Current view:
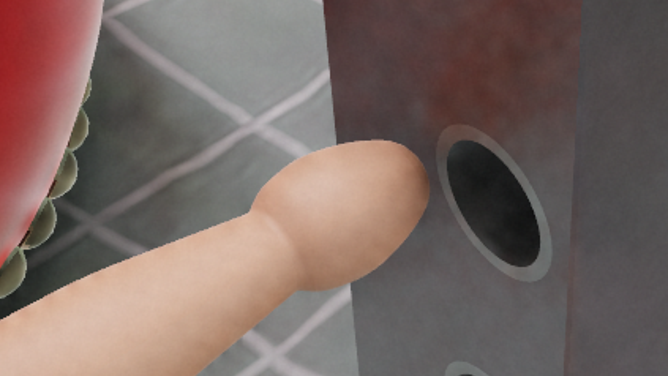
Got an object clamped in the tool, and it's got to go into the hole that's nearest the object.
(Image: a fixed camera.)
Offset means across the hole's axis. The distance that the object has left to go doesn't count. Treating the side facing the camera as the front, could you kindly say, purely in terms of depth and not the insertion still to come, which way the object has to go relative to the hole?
Toward the front

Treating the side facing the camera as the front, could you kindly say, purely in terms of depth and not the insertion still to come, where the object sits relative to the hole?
Behind it

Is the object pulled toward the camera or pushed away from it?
pushed

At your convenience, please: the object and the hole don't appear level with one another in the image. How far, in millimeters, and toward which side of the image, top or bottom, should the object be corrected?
Toward the bottom, 7.7 mm
